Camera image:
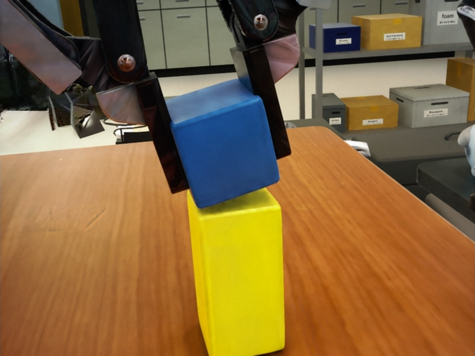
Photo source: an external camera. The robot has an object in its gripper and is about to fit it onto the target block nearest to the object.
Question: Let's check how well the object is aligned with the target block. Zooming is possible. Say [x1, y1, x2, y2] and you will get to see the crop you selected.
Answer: [140, 30, 370, 260]
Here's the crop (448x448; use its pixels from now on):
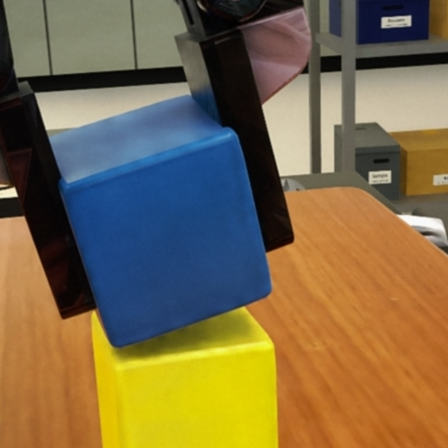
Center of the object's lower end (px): (175, 292)
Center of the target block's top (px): (177, 322)
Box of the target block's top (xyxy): [88, 287, 277, 364]
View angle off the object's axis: 64°
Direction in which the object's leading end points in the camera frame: [0.23, 0.87, 0.44]
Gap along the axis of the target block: 6.2 mm
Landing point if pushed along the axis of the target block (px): (177, 323)
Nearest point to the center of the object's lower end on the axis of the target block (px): (176, 291)
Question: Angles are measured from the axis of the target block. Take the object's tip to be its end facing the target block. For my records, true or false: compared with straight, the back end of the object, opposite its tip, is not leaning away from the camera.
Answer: True
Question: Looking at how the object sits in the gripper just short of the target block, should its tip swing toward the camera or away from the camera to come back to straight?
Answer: Its tip should swing 6° toward the camera.
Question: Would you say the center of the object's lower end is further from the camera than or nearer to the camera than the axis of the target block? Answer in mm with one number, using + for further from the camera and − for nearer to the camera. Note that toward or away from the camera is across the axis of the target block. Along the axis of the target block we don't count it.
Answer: -0.5
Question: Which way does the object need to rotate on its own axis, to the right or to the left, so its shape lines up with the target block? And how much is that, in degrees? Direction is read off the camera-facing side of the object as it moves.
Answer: 1° left
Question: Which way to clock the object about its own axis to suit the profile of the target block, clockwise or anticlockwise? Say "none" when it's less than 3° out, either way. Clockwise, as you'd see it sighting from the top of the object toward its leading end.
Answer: none
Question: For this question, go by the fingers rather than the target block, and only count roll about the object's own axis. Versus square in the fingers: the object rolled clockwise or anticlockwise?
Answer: Anticlockwise
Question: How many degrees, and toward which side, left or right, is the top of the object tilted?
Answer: 11 degrees, left
